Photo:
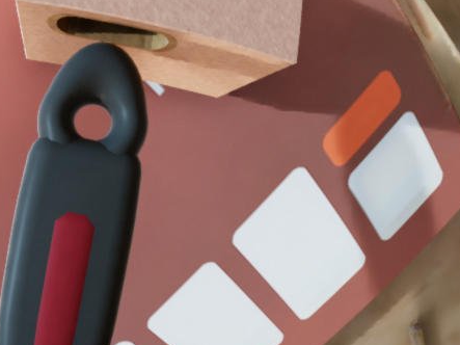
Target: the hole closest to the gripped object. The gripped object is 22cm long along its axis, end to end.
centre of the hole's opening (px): (112, 33)
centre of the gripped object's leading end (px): (107, 43)
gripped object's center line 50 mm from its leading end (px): (71, 240)
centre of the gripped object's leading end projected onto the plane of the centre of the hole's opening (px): (109, 35)
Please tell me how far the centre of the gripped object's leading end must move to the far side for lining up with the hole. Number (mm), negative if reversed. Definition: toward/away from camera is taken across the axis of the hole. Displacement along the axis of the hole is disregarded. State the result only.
-1.8
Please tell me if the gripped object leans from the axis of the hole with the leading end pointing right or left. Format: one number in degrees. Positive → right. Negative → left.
0
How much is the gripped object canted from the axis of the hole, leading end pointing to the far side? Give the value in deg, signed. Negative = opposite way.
2
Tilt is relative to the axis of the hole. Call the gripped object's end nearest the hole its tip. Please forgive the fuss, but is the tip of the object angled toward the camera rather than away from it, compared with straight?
No
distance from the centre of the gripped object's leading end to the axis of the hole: 1.9 mm
